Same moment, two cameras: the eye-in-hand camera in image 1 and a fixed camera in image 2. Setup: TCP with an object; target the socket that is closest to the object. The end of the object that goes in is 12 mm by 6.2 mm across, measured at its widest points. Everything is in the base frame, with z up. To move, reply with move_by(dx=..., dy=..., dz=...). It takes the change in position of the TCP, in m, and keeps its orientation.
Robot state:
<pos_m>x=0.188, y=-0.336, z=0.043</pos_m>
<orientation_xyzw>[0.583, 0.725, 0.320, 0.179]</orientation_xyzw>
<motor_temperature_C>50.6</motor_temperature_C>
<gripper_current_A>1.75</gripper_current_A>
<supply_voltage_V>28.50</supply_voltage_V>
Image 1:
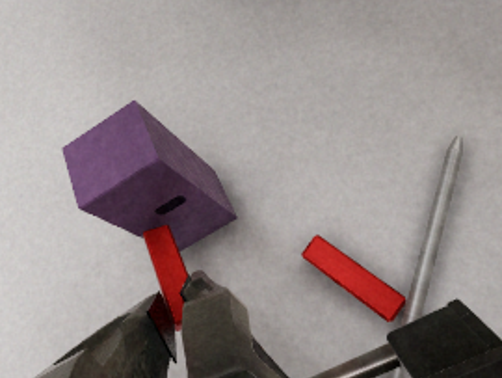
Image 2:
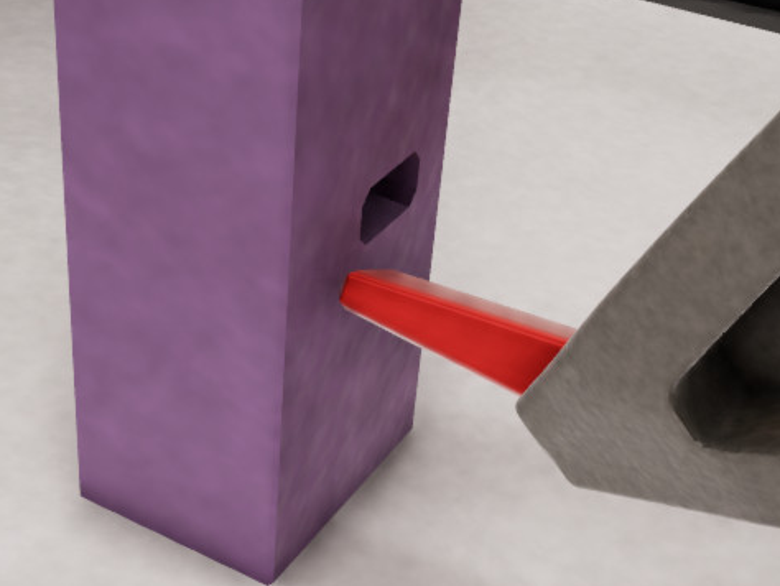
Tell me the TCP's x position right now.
0.188 m
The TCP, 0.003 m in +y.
move_by(dx=0.000, dy=0.003, dz=0.000)
